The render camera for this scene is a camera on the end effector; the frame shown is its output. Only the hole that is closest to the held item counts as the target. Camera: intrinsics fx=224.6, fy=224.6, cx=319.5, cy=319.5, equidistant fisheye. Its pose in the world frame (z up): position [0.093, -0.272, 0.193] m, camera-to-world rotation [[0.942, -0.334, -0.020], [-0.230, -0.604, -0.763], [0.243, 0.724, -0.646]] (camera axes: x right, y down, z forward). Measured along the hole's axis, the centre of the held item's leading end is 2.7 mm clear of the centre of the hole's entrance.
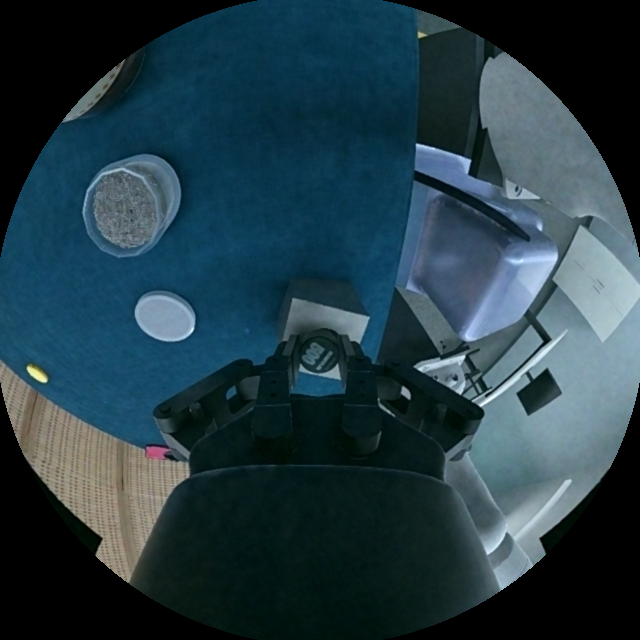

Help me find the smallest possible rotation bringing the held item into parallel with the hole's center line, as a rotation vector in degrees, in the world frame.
[7, 0, 1]
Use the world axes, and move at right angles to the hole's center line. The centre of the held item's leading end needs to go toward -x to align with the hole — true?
no
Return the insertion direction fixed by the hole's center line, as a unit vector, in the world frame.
[0.08, -0.47, -0.88]
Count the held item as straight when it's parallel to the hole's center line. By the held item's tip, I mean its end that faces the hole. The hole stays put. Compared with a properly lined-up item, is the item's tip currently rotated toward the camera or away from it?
The tip is rotated 6° away from the camera.
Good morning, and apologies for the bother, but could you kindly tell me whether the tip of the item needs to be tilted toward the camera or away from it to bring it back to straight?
Toward
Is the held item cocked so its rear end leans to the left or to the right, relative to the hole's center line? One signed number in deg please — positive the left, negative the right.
1
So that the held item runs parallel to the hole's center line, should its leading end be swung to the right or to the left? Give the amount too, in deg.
1° left
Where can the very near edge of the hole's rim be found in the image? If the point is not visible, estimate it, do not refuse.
(322, 328)
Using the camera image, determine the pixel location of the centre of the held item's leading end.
(319, 347)
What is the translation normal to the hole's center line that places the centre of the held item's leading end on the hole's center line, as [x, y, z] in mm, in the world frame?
[3.1, -1.1, 0.9]
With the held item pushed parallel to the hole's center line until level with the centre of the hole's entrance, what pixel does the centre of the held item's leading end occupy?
(319, 345)
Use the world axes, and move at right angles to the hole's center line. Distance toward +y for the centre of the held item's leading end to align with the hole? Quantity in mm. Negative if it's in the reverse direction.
-1.1
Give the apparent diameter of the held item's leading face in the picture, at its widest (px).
38
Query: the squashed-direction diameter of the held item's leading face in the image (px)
35
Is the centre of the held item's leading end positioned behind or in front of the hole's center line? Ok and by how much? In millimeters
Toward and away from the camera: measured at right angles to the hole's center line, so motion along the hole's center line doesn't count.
0.5 mm in front
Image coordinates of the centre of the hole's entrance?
(323, 345)
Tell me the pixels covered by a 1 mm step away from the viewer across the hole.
1.2
